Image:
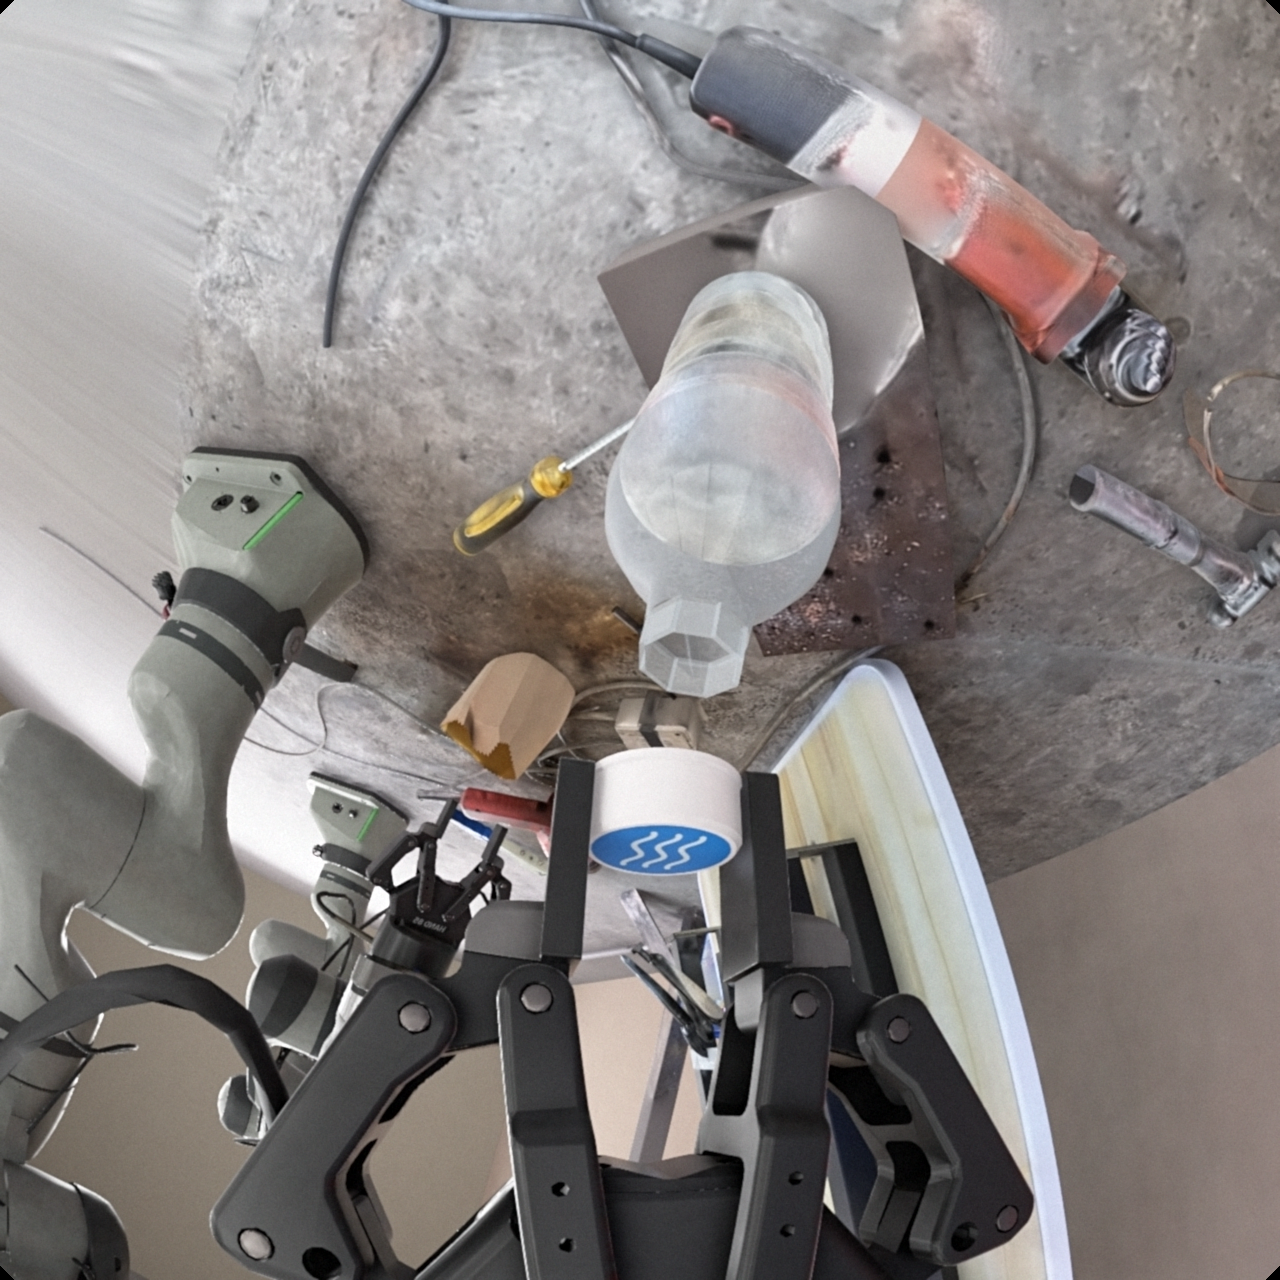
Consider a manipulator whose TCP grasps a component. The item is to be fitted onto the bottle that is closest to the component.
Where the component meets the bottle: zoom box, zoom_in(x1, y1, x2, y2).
zoom_in(500, 610, 850, 960)
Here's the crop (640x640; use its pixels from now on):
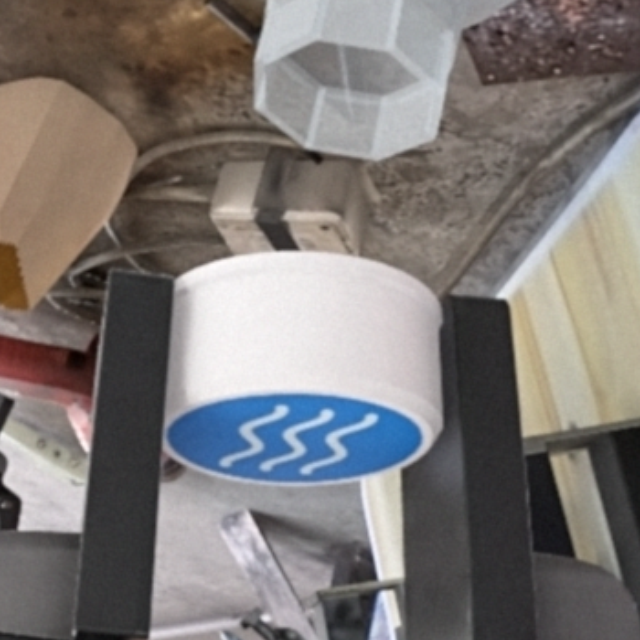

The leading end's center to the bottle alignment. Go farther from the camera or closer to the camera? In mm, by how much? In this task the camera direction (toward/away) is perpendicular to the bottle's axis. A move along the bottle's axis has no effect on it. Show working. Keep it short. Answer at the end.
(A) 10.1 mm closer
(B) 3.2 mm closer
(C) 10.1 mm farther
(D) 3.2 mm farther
Leading end at [296, 324], bottle at [346, 100]
Gap along the axis ≈ 34.3 mm
Pushed straight on, it lands at [348, 84]
Its miss has a component of 15.4 px closer to the camera
Scale that way ≈ 4.84 px/mm
Offset = 15.4 / 4.84 = 3.2 mm
Final answer: D

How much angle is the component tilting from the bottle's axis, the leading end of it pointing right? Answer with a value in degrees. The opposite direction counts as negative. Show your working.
Leading end at [296, 324]
10 mm back along its center line: [296, 407]
If it were straight, that would be at [278, 406]
The difference has a component of 17.4 px right
At about 9.5 px/mm, that's 17.4 / 9.5 = 1.8 mm
Its tail end leans asin(1.8 / 10) = 10° that way, so its leading end points left
Final answer: -10

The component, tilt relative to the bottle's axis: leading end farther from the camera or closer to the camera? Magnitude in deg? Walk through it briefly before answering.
If it were straight, the component would be seen about 64° from end-on
It's seen about 63° from end-on
Its tail end leans 64 - 63 = 1° closer to the camera, so its leading end points farther from the camera
Final answer: Farther, 1°

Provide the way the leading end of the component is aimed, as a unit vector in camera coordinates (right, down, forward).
[0.03, -0.76, 0.65]

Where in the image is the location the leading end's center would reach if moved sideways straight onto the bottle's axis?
[296, 336]

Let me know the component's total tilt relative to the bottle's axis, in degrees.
11°
